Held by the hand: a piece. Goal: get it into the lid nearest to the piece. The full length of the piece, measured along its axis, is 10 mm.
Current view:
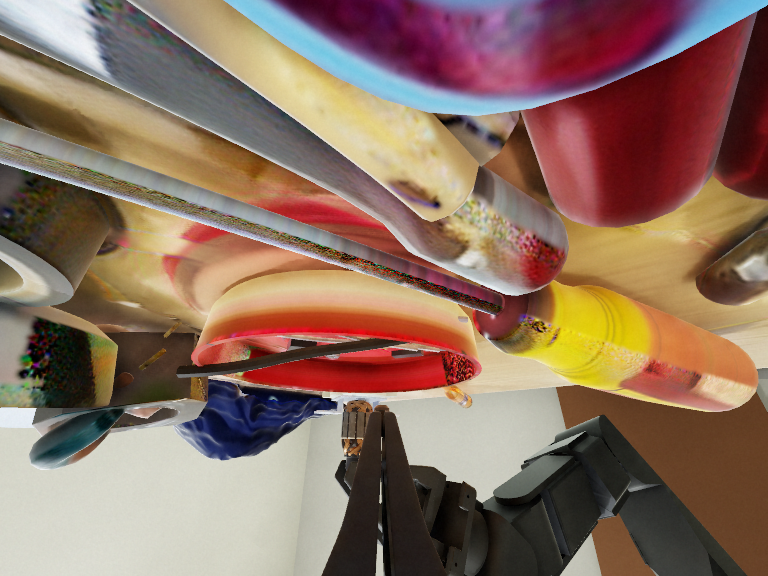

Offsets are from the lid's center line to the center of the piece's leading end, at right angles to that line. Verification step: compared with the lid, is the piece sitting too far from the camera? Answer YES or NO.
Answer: NO
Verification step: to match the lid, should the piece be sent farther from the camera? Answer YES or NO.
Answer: YES
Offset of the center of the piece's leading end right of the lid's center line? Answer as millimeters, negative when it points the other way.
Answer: 15.1
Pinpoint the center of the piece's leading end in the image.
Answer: (381, 405)
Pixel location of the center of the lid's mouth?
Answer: (344, 374)
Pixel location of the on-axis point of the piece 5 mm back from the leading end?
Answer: (381, 420)
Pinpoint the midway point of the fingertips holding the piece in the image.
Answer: (381, 418)
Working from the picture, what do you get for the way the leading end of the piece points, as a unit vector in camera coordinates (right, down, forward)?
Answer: [0.02, -0.86, 0.52]
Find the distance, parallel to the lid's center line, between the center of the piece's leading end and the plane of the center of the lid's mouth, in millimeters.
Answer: 13.6 mm
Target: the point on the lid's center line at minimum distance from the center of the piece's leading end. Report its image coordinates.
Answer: (341, 408)
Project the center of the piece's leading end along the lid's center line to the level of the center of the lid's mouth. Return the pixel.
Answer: (382, 366)
